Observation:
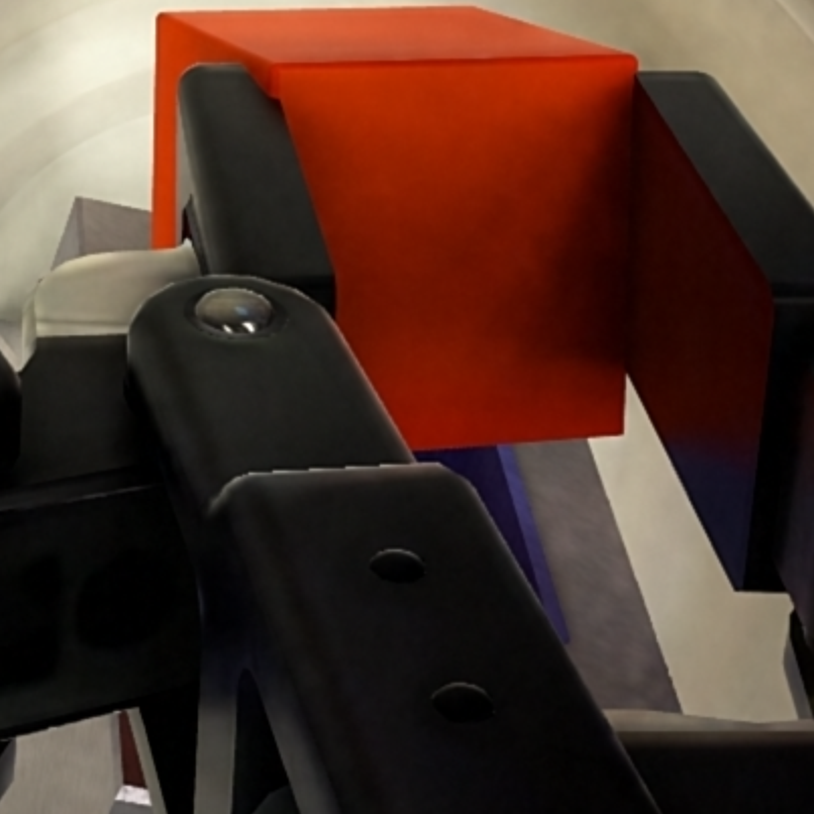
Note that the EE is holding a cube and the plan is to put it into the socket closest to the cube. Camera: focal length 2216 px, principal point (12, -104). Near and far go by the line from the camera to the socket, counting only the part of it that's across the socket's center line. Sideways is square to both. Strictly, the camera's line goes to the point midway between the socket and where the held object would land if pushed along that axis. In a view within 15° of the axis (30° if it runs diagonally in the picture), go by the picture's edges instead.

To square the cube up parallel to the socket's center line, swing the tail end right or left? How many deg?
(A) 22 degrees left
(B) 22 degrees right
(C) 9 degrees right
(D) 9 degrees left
B

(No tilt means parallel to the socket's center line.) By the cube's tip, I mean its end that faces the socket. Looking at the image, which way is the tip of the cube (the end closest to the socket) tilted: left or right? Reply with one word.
right

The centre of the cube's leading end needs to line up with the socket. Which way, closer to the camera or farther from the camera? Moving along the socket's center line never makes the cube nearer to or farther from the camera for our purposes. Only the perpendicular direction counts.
Farther

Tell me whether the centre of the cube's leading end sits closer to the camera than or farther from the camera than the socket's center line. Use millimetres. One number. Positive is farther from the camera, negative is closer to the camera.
-8

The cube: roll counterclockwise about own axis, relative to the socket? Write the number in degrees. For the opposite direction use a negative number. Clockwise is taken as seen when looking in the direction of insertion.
9

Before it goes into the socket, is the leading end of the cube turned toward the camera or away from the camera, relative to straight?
toward

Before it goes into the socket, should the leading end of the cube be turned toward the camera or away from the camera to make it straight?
away
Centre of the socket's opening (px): (347, 462)
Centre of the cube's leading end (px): (372, 394)
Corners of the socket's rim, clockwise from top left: (166, 314), (476, 377), (551, 629), (195, 562)
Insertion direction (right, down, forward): [-0.26, 0.85, 0.46]
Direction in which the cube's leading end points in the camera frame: [0.00, 1.00, 0.06]
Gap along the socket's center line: 13 mm
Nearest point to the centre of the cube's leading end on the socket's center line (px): (398, 346)
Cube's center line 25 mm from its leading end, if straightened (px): (482, 147)
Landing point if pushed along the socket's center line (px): (320, 512)
